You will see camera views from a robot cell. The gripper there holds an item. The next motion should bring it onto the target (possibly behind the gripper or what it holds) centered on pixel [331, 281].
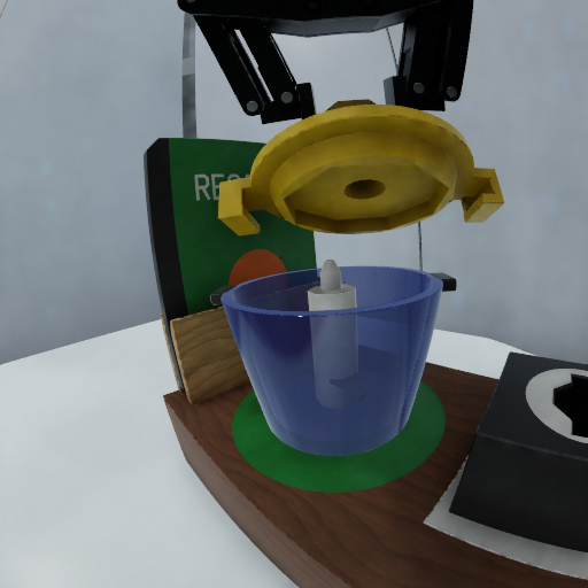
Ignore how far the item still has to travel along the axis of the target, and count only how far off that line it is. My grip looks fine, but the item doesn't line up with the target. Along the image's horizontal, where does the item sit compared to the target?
To the right of it.

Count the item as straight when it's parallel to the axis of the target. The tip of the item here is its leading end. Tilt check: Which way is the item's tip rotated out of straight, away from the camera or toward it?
The tip is rotated 21° toward the camera.

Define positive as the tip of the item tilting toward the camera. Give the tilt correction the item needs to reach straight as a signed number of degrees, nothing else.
-21

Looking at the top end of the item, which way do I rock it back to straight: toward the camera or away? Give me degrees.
Toward the camera, 21°
